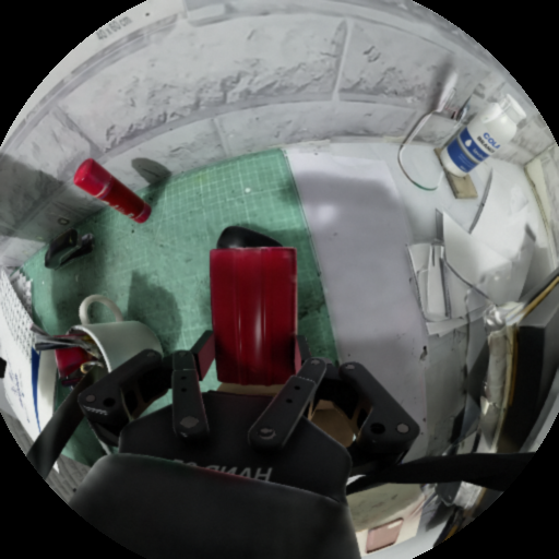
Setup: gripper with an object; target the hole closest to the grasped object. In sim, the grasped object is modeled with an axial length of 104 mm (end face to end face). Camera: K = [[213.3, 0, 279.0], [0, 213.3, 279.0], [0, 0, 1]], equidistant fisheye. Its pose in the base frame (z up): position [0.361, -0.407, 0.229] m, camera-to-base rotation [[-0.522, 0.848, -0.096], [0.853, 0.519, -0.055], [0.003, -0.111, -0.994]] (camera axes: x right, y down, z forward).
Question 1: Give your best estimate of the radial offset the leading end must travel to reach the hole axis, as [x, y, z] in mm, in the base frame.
[-7.9, 11.8, 2.6]
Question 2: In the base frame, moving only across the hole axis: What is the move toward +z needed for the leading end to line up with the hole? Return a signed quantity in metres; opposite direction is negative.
0.0026
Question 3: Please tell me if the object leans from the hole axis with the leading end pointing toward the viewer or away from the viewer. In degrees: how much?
away, 9 deg
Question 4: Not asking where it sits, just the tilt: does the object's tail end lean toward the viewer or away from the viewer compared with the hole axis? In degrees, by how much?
toward, 9 deg
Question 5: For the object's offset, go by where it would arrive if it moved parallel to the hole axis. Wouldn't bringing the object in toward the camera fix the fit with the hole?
Yes
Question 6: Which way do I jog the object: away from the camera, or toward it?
toward
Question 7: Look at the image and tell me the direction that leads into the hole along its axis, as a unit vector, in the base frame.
[0.83, 0.56, 0.00]
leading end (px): [256, 384]
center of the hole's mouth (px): [274, 395]
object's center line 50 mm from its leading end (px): [253, 324]
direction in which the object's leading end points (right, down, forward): [0.01, 1.00, 0.05]
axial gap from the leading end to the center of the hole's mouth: 0.0081 m
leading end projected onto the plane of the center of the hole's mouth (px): [256, 394]
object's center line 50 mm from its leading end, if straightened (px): [252, 322]
